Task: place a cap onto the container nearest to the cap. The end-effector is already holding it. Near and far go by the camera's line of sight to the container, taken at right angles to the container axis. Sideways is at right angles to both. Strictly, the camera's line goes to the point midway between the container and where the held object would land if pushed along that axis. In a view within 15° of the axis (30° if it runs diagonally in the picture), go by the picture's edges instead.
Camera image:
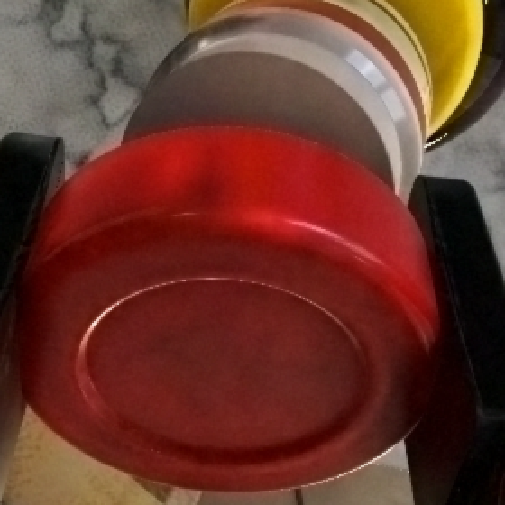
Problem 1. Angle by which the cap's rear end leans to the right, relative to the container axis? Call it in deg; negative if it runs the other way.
+18
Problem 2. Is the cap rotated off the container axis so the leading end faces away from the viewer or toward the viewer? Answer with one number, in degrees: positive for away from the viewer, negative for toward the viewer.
-14
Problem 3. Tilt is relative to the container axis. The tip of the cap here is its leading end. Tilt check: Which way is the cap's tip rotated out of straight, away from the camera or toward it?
The tip is rotated 14° toward the camera.
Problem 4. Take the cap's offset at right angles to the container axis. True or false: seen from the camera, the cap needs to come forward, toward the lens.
False
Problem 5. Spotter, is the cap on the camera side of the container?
Yes
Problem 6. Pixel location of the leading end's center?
[229, 278]
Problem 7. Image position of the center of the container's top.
[250, 189]
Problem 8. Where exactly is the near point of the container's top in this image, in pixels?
[320, 69]
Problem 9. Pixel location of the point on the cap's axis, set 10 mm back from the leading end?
[224, 351]
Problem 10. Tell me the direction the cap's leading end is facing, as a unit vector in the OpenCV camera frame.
[0.05, -0.61, 0.79]
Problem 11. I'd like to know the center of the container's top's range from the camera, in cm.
13.2 cm
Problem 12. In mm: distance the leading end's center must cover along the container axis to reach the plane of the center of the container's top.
27.4 mm
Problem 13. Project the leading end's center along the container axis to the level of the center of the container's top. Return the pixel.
[277, 191]
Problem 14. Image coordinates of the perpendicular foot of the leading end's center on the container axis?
[196, 275]
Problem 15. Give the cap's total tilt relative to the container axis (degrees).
23°
